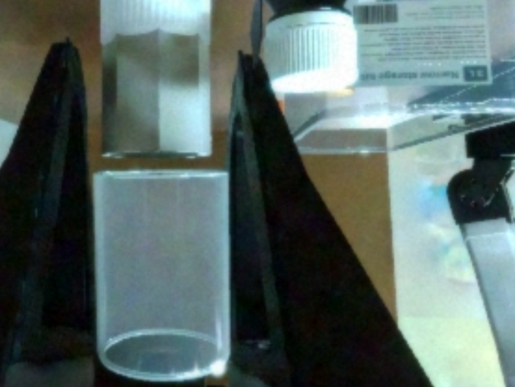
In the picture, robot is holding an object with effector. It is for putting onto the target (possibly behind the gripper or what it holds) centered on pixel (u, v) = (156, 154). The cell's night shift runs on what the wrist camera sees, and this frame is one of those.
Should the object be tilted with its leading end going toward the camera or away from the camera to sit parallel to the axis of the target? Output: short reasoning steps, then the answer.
Leading end at [160, 171]
30 mm back along its center line: [162, 302]
If it were straight, that would be at [161, 305]
The difference has a component of 1.9 px away from the camera
At about 0.91 px/mm, that's 1.9 / 0.91 = 2.1 mm
Its back end leans asin(2.1 / 30) = 4° that way, so its leading end points toward the camera
Answer: Away
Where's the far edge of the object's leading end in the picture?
[160, 170]
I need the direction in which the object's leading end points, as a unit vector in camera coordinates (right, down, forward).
[-0.02, -1.00, 0.03]
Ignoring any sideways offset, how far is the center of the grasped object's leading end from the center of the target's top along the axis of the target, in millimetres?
4.0 mm
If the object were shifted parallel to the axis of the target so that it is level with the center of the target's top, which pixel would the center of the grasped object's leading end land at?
[160, 154]
